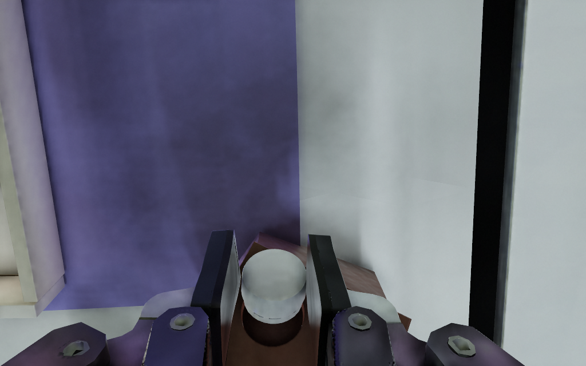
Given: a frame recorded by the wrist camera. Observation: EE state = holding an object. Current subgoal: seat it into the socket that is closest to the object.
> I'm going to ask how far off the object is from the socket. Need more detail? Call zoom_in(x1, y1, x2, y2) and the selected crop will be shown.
zoom_in(180, 186, 360, 366)
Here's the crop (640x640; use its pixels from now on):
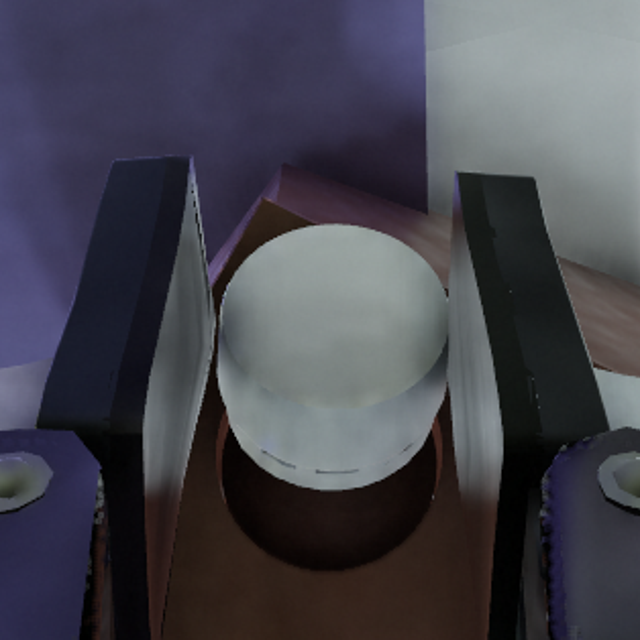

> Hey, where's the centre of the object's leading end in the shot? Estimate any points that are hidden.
[331, 395]

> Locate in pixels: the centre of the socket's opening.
[329, 449]

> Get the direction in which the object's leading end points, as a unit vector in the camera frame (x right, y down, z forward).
[-0.07, 0.77, 0.64]

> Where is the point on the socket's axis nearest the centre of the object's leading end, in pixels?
[329, 434]

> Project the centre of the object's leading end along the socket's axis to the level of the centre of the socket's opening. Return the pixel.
[331, 412]

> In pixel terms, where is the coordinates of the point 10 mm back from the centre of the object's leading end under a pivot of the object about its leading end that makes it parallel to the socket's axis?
[331, 372]

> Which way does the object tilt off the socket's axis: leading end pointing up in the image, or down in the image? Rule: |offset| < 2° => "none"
Down

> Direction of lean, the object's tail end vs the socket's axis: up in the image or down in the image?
Up

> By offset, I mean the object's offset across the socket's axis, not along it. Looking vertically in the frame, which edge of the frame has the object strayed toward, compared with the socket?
The top edge

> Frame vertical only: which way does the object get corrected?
Toward the bottom

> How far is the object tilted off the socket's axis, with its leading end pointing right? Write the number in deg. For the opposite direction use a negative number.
-1
